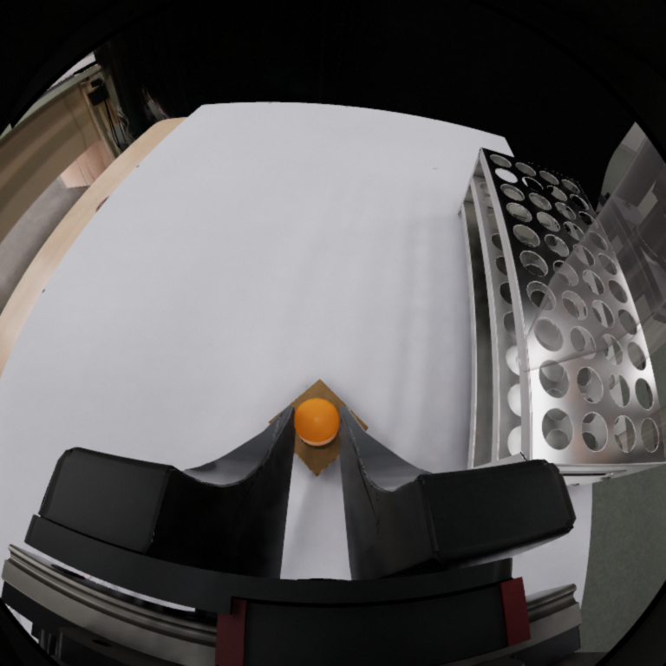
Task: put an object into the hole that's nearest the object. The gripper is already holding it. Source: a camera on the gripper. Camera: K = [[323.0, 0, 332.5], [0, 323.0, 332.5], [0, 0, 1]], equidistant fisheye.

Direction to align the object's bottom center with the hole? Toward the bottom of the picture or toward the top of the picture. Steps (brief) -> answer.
Bottom at (317, 424), hole at (319, 428)
Gap along the axis ≈ 21.0 mm
Pushed straight in, it lands at (317, 432)
Its miss has a component of 3.9 px toward the bottom of the picture
Scale that way ≈ 1.78 px/mm
Offset = 3.9 / 1.78 = 2.2 mm
=> Up
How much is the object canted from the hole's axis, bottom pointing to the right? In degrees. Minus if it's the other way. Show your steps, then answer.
Bottom at (317, 424)
10 mm back along its center line: (316, 419)
If it were straight, that would be at (316, 419)
The difference has a component of 0.4 px to the left
At about 2.21 px/mm, that's 0.4 / 2.21 = 0.2 mm
Its top leans asin(0.2 / 10) = 1° that way, so its bottom points to the right
=> 1
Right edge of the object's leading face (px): (338, 424)
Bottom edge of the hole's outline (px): (318, 449)
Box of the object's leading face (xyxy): [295, 403, 338, 445]
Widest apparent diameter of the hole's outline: 42 px
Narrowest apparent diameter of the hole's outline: 40 px
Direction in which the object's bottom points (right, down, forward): [-0.01, 0.47, 0.88]
